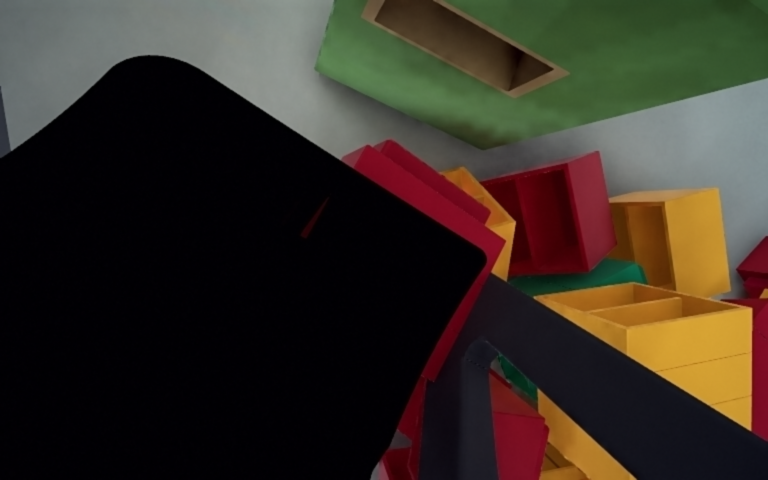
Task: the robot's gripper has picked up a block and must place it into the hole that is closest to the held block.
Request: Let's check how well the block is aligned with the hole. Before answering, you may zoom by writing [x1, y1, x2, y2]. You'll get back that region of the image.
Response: [280, 0, 630, 350]
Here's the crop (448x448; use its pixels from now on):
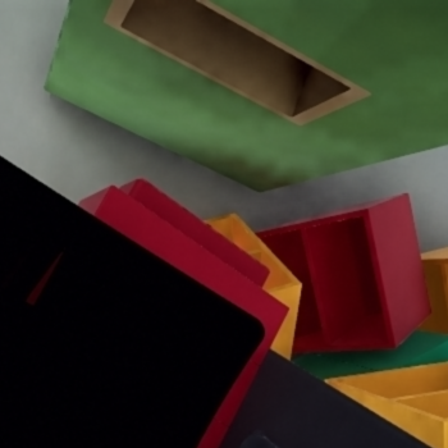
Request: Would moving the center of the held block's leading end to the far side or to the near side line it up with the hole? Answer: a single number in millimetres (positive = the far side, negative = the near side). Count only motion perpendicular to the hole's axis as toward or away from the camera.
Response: -0.3
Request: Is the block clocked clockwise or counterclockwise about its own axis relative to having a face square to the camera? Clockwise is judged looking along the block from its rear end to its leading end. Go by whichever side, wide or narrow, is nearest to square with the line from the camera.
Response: clockwise
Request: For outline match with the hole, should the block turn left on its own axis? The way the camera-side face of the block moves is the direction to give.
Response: yes
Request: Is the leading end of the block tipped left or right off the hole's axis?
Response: right
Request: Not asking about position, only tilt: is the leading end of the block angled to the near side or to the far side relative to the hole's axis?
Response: far side
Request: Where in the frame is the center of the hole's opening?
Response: (230, 56)
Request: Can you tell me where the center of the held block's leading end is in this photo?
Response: (197, 227)
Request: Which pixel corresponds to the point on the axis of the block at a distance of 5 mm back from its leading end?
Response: (181, 256)
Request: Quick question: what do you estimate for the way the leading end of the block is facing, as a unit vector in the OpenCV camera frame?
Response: [0.48, -0.87, 0.13]
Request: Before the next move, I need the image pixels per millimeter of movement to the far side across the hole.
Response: 3.3
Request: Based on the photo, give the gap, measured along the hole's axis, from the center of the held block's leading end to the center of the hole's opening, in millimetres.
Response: 25.8
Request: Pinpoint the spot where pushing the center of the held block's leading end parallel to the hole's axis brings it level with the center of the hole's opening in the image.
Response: (258, 67)
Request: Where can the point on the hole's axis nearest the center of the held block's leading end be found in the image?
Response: (169, 216)
